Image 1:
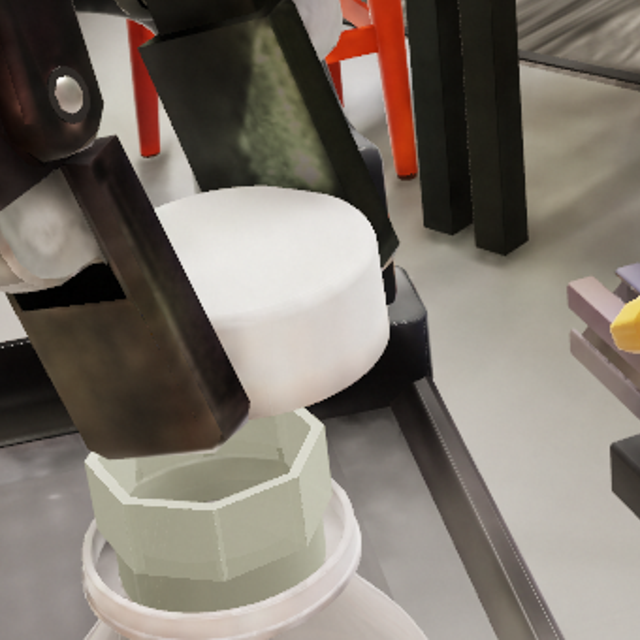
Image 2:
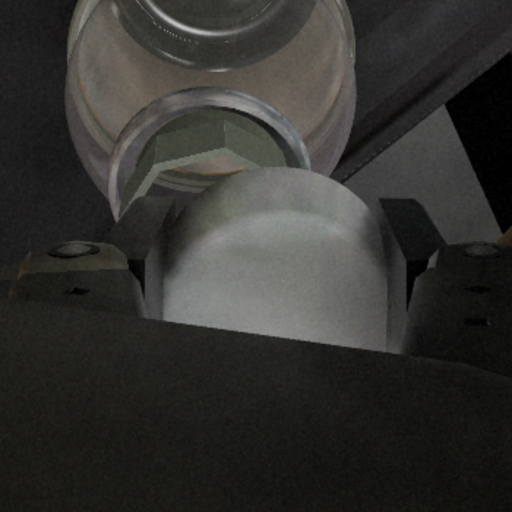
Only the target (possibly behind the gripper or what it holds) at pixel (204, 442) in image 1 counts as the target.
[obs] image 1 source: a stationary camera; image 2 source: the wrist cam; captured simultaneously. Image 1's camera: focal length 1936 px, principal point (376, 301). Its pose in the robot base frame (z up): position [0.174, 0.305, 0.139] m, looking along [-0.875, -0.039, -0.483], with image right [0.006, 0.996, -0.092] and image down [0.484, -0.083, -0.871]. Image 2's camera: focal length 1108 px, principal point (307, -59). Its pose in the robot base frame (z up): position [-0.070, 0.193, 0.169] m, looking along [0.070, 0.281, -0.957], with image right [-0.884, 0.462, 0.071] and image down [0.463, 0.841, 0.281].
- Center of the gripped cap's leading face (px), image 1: (249, 345)
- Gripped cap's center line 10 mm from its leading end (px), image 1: (238, 274)
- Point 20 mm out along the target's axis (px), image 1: (181, 299)
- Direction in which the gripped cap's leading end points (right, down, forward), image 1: [0.10, 0.86, 0.50]
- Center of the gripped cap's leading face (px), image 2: (275, 268)
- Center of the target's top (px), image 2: (210, 230)
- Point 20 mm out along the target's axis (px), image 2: (208, 306)
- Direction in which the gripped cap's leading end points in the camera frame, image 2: [-0.05, -0.28, 0.96]
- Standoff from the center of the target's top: 0.86 cm
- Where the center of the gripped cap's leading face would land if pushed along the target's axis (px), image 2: (273, 238)
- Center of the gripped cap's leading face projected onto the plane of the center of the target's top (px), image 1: (257, 404)
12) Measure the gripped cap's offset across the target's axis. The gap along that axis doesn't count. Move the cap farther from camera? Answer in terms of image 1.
No
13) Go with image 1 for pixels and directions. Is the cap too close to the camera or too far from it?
Too far
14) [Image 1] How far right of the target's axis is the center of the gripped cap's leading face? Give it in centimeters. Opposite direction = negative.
0.72
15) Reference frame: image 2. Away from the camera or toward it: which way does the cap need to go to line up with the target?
toward
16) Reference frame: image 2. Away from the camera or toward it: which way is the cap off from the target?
away
